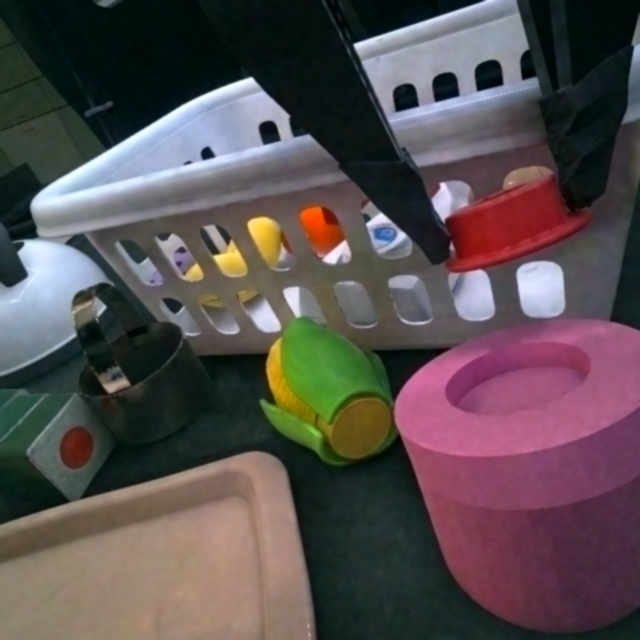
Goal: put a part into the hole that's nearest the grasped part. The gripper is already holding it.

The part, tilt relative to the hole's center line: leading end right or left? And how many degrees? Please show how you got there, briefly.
Leading end at (515, 245)
10 mm back along its center line: (501, 207)
If it were straight, that would be at (503, 206)
The difference has a component of 1.7 px left
At about 4.53 px/mm, that's 1.7 / 4.53 = 0.4 mm
Its tail end leans asin(0.4 / 10) = 2° that way, so its leading end points right
Final answer: Right, 2 deg
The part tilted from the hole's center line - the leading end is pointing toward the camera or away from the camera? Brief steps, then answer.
If it were straight, the part would be seen about 76° from end-on
It's seen about 80° from end-on
Its tail end leans 80 - 76 = 4° away from the camera, so its leading end points toward the camera
Final answer: Toward
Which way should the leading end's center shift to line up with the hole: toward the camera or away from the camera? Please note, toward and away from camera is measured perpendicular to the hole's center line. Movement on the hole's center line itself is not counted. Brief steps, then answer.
Leading end at (515, 245), hole at (513, 375)
Gap along the axis ≈ 30.5 mm
Pushed straight in, it lands at (549, 355)
Its miss has a component of 10.6 px away from the camera
Scale that way ≈ 1.77 px/mm
Offset = 10.6 / 1.77 = 6.0 mm
Final answer: Toward
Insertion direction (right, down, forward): [0.38, 0.89, 0.24]
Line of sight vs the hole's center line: 63 deg
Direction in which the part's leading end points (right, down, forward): [0.39, 0.91, 0.16]
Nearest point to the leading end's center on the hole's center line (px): (477, 264)
